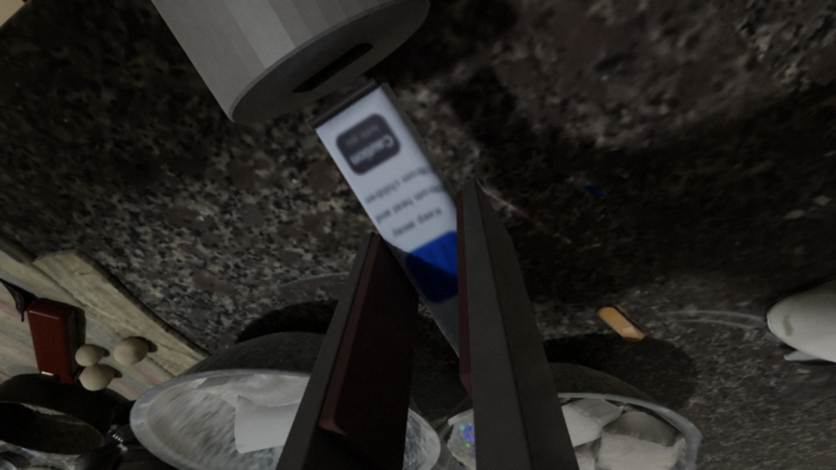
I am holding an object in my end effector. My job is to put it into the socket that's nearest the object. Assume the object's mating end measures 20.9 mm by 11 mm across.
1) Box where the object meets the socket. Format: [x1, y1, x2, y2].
[180, 0, 580, 400]
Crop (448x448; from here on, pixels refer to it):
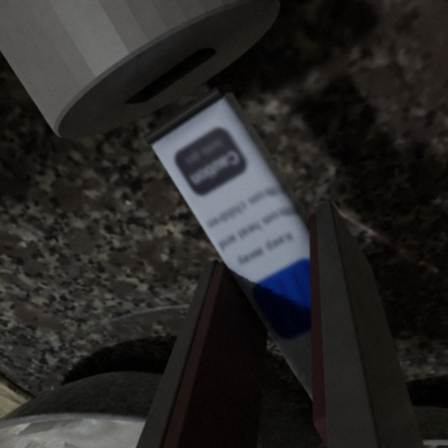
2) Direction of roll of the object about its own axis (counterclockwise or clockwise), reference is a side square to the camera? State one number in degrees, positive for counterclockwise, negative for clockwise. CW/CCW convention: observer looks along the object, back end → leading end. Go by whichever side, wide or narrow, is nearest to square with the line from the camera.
20
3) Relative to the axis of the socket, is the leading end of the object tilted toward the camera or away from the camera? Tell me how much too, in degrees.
1° toward
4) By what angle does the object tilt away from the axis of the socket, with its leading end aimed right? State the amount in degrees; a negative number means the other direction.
-1
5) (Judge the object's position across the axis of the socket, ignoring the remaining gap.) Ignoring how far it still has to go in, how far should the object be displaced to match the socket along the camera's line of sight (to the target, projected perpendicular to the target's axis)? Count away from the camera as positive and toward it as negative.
+3.4 mm
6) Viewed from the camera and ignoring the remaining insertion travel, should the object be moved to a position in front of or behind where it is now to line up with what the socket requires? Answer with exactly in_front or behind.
behind
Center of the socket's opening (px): [171, 77]
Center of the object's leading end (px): [186, 109]
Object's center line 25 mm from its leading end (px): [246, 210]
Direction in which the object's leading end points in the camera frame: [-0.50, -0.83, -0.24]
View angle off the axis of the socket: 78°
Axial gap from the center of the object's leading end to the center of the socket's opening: 7.8 mm
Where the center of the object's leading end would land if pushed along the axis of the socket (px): [166, 75]
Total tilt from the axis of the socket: 1°
